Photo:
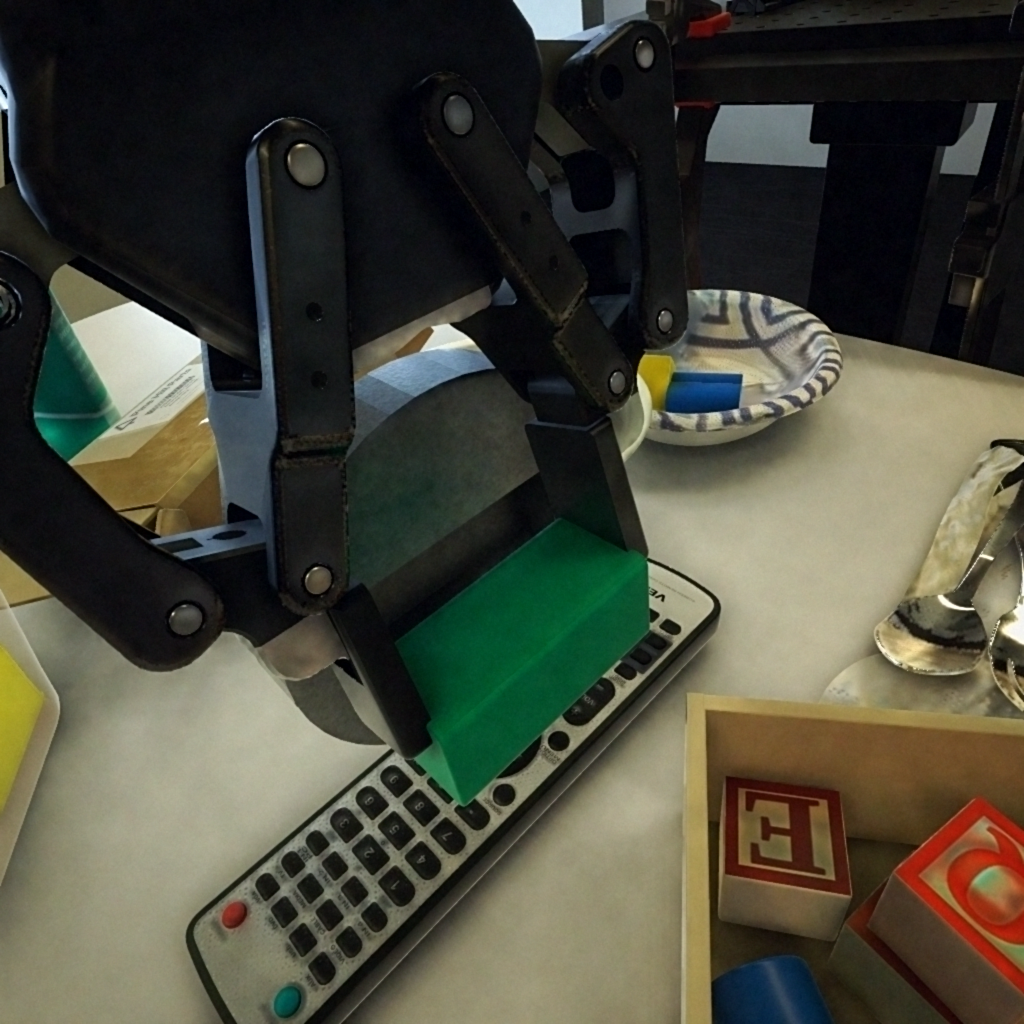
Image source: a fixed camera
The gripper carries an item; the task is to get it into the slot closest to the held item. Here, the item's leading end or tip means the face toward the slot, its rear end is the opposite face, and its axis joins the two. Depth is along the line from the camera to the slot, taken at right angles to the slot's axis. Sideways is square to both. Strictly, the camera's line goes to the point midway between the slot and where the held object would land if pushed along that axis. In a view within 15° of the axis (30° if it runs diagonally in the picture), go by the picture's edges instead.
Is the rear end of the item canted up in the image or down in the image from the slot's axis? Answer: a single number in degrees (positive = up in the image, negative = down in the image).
0.4
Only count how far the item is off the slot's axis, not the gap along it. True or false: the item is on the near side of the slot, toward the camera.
True
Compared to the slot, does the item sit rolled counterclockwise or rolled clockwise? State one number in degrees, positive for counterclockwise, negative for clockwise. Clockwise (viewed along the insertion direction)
0.5
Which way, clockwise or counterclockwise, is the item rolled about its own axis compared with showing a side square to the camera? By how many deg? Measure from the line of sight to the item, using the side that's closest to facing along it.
Clockwise, 26.2 deg
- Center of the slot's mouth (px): (469, 569)
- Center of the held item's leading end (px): (478, 619)
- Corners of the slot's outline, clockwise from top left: (354, 598), (548, 465), (557, 546), (385, 680)
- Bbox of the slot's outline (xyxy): [354, 465, 557, 680]
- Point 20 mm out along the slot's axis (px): (522, 605)
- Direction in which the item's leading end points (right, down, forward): [-0.69, -0.38, 0.62]
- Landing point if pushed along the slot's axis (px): (430, 583)
